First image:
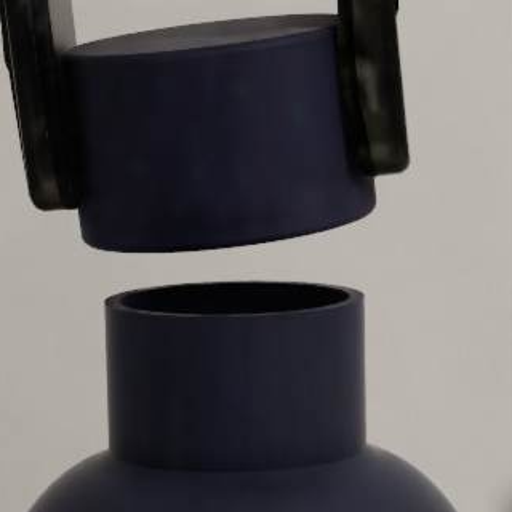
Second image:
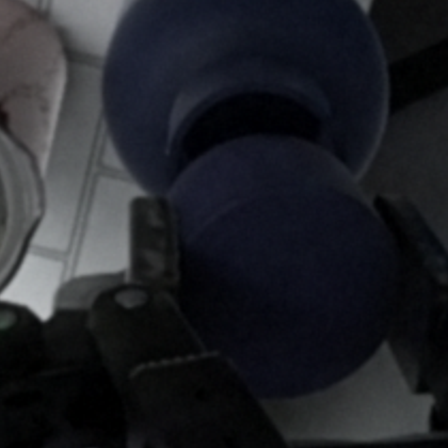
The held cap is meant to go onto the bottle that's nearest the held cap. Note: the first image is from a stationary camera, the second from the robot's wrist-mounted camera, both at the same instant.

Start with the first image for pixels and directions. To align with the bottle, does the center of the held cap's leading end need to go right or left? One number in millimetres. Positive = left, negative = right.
-0.4
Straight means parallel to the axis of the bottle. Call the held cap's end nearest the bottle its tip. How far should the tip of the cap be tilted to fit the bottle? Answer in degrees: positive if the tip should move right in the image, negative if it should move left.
-5.3°
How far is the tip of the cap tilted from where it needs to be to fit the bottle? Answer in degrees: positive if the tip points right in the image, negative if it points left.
+5.3°
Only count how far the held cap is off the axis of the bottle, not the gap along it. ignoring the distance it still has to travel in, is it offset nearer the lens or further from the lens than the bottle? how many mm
further from the lens, 10.3 mm
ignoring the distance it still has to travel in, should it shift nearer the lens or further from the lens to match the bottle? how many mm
nearer the lens, 10.3 mm
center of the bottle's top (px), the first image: (234,297)
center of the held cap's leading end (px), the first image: (229,225)
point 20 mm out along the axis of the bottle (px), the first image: (230,154)
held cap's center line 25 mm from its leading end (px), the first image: (209,51)
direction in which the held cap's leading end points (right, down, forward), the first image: [0.12, 0.97, 0.22]
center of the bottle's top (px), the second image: (256,168)
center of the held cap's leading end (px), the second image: (262,234)
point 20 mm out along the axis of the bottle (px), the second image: (263,212)
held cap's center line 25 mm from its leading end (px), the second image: (283,295)
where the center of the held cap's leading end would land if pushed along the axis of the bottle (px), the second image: (259,214)
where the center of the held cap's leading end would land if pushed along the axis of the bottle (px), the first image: (230,288)
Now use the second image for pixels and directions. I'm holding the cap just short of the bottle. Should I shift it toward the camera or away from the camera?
I should shift it toward the camera.
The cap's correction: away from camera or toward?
Toward the camera.
